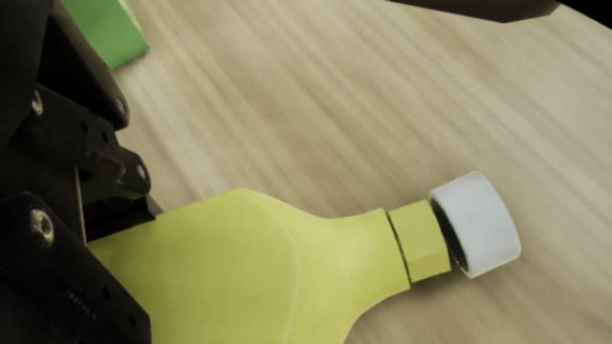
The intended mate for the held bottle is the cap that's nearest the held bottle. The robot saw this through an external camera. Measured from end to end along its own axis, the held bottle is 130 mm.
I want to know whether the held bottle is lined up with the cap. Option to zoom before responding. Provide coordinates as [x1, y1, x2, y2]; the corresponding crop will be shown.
[170, 24, 490, 344]
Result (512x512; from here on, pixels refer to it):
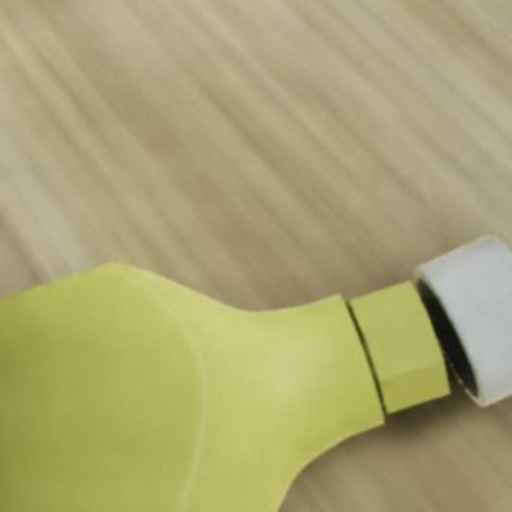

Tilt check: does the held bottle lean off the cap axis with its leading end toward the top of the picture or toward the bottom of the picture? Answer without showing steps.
Down
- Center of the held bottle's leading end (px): (427, 336)
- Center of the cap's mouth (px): (447, 337)
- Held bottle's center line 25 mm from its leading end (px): (291, 382)
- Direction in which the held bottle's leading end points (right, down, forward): [0.95, -0.32, -0.02]
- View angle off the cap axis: 82°
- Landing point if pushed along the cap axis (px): (444, 328)
